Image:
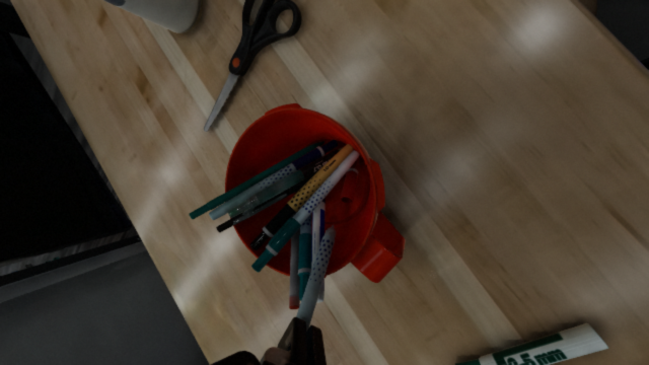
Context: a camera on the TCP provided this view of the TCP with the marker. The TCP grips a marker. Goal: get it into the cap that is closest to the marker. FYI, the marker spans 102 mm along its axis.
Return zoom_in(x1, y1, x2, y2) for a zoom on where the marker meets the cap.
zoom_in(290, 160, 400, 270)
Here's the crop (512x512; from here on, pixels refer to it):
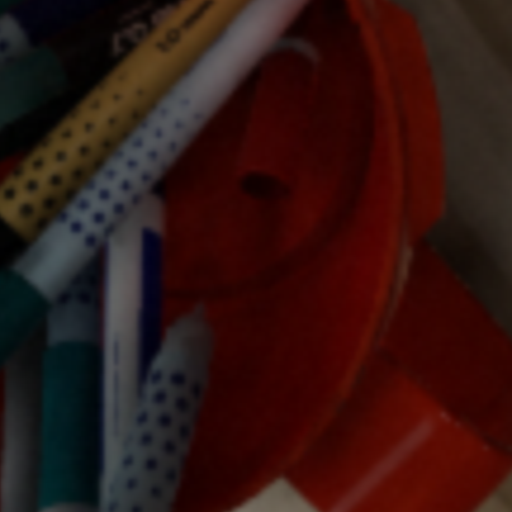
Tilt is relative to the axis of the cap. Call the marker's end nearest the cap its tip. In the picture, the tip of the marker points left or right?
right
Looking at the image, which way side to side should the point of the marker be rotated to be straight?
Left
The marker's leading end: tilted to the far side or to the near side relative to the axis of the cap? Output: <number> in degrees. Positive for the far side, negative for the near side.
12
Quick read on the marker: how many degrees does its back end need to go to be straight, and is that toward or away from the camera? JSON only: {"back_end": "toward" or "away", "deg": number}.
{"back_end": "away", "deg": 12}
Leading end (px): (202, 302)
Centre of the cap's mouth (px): (264, 187)
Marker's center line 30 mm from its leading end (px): (157, 445)
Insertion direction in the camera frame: [0.23, -0.78, 0.57]
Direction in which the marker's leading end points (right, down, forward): [0.27, -0.64, 0.72]
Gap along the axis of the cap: 26.1 mm
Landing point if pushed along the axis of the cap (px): (231, 182)
